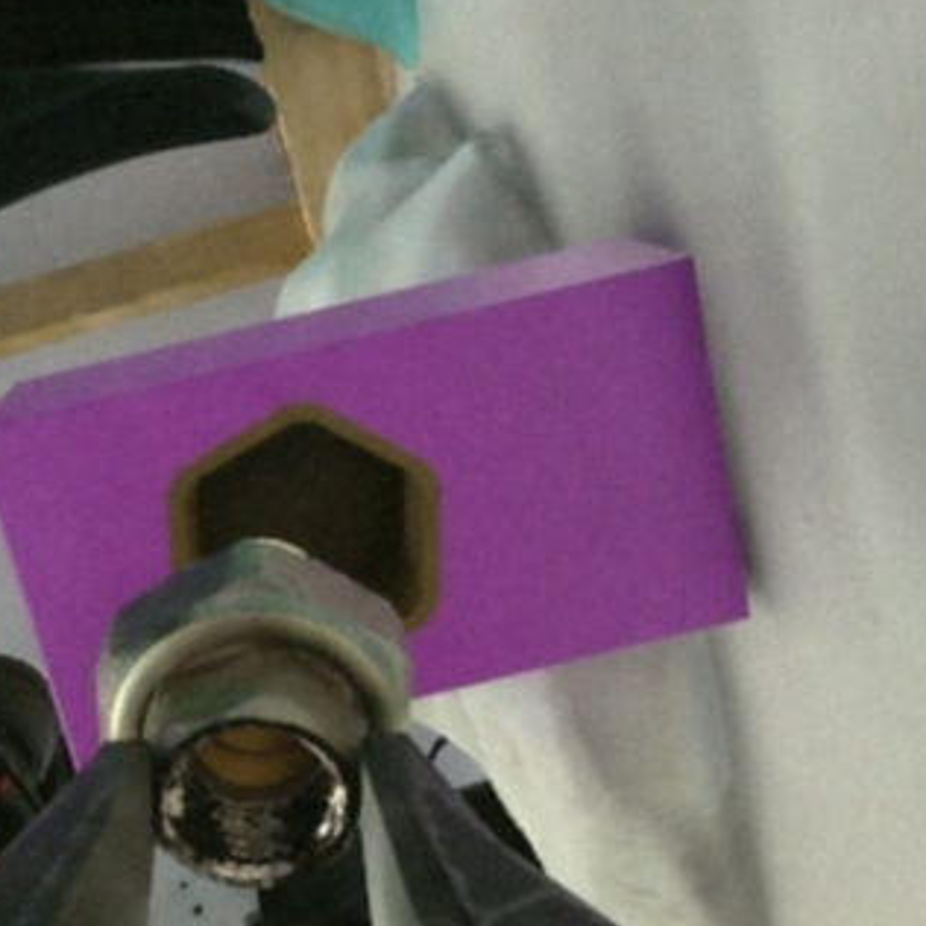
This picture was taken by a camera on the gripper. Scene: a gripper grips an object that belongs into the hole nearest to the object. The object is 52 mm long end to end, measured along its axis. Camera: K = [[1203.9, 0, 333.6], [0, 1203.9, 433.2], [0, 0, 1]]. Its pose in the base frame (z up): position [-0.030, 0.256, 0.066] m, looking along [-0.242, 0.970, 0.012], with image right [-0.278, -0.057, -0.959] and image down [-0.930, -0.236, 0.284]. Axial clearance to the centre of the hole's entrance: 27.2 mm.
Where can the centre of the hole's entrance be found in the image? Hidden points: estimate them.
[305, 548]
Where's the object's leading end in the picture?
[261, 591]
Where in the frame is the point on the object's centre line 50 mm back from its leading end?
[254, 795]
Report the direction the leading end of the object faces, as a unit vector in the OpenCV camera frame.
[-0.04, -0.36, 0.93]
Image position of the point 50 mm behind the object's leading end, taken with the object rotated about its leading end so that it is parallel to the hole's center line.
[260, 747]
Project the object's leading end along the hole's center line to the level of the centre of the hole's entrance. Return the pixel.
[261, 536]
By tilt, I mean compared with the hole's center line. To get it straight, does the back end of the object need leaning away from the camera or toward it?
Toward the camera
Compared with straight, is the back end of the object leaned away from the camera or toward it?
Away from the camera
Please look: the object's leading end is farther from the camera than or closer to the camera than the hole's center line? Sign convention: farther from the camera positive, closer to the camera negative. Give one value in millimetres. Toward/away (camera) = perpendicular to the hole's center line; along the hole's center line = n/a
-2.7
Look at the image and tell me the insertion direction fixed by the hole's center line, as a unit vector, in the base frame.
[0.00, 1.00, 0.00]
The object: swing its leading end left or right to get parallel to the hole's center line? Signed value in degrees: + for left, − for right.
1.2
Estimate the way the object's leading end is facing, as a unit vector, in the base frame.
[0.12, 0.99, -0.05]
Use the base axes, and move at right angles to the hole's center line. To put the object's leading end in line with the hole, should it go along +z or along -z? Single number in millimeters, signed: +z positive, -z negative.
-7.0
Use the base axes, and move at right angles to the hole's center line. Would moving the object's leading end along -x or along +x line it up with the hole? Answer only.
-x
